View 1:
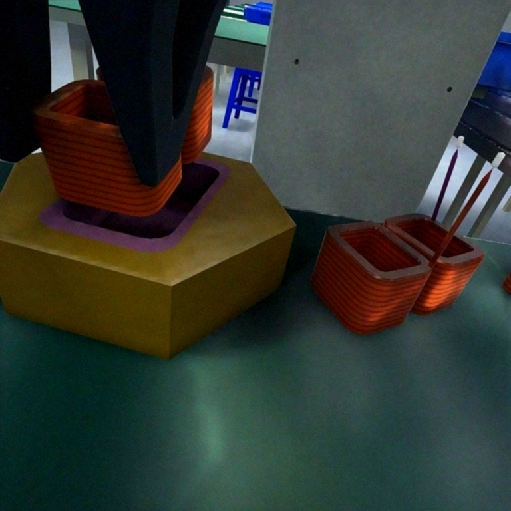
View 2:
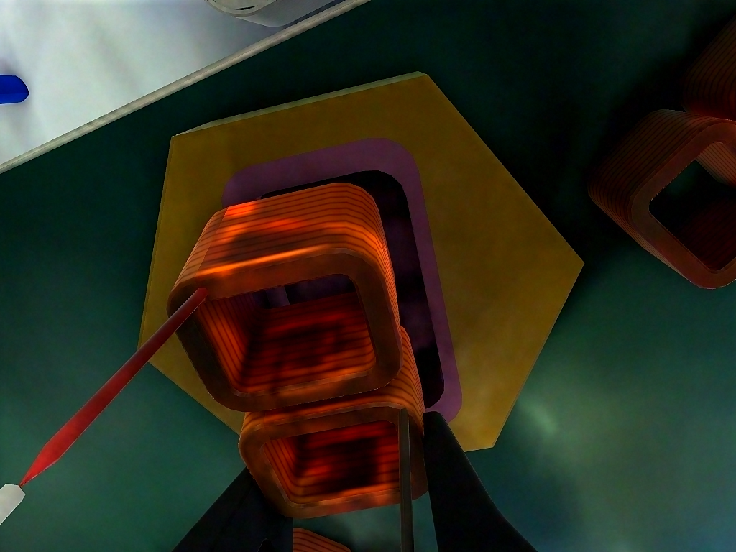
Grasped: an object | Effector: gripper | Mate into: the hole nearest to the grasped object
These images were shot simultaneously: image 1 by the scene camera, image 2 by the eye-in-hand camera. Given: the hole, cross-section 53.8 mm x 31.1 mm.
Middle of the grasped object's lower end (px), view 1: (143, 159)
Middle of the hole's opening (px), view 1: (152, 187)
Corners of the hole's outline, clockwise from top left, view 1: (49, 214), (145, 150), (224, 169), (163, 243)
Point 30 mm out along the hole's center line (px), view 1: (152, 85)
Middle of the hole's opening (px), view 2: (350, 311)
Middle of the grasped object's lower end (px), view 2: (323, 320)
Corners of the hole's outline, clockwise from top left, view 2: (235, 200), (399, 162), (449, 406), (311, 430)
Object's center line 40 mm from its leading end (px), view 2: (306, 514)
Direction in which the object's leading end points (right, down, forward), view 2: [-0.02, -0.53, 0.85]
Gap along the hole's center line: 7.4 mm
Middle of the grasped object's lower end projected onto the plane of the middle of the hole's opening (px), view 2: (327, 303)
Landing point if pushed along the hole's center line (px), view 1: (143, 181)

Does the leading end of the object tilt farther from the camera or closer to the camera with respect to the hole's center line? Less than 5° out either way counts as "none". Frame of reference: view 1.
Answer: Farther

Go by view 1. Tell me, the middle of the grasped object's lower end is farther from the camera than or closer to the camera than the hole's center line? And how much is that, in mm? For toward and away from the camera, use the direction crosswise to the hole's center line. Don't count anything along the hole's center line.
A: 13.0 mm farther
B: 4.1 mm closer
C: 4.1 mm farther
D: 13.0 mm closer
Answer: C

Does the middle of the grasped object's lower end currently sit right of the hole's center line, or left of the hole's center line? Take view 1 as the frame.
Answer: Left

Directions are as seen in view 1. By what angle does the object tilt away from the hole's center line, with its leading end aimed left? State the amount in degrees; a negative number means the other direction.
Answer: -4

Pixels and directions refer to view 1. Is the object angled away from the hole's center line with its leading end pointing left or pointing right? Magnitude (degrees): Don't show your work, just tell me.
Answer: Right, 4°

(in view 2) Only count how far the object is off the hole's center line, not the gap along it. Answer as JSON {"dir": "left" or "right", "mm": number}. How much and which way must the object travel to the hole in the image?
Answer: {"dir": "right", "mm": 4.8}
